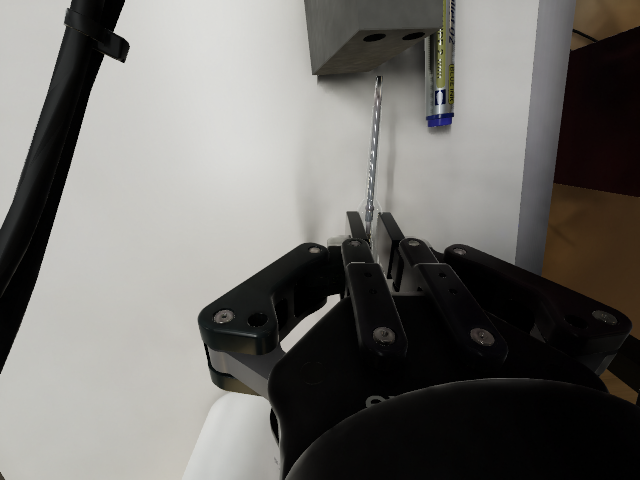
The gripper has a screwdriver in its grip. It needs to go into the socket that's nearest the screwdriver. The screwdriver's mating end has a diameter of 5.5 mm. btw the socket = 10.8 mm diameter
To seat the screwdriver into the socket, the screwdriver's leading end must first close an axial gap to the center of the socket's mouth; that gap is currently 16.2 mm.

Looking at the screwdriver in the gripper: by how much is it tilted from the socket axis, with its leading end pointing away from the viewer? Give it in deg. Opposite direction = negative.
3.9
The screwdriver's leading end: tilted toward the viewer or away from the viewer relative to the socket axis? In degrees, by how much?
3.9 degrees away
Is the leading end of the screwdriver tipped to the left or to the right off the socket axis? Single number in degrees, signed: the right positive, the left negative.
7.6
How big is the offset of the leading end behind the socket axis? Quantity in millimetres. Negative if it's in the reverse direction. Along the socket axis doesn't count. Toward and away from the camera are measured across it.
2
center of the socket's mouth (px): [374, 37]
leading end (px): [379, 76]
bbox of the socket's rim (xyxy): [363, 33, 386, 41]
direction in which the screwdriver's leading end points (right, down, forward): [0.03, -0.96, -0.27]
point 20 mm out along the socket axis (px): [376, 84]
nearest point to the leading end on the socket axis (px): [376, 75]
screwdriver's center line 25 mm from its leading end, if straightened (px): [382, 129]
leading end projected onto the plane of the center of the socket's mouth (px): [377, 38]
